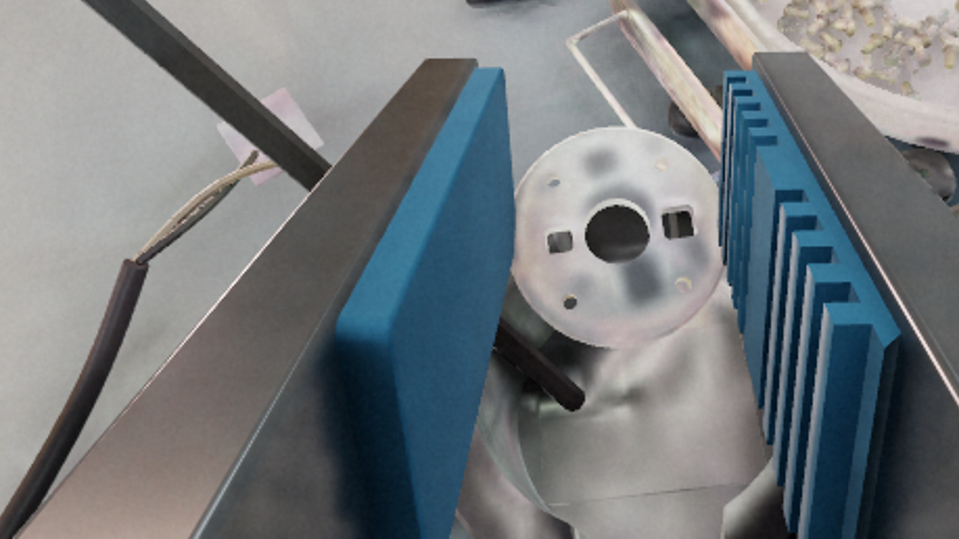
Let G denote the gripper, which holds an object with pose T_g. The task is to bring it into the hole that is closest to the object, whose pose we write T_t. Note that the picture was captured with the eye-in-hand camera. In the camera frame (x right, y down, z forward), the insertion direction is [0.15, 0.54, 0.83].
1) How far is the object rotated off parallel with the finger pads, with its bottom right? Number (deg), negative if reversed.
0
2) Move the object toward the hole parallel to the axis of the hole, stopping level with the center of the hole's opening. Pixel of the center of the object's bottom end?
[622, 259]
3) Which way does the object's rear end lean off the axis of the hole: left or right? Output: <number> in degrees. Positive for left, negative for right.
-2
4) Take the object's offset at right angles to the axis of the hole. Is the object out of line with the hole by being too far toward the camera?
No
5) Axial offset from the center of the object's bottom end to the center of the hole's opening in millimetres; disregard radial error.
6.2 mm
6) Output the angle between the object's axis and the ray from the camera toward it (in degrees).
12 deg
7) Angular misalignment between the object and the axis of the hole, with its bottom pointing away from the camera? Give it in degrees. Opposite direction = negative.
17
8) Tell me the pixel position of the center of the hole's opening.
[628, 355]
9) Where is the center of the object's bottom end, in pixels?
[617, 236]
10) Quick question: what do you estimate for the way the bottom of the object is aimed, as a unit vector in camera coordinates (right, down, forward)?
[0.04, 0.30, 0.95]
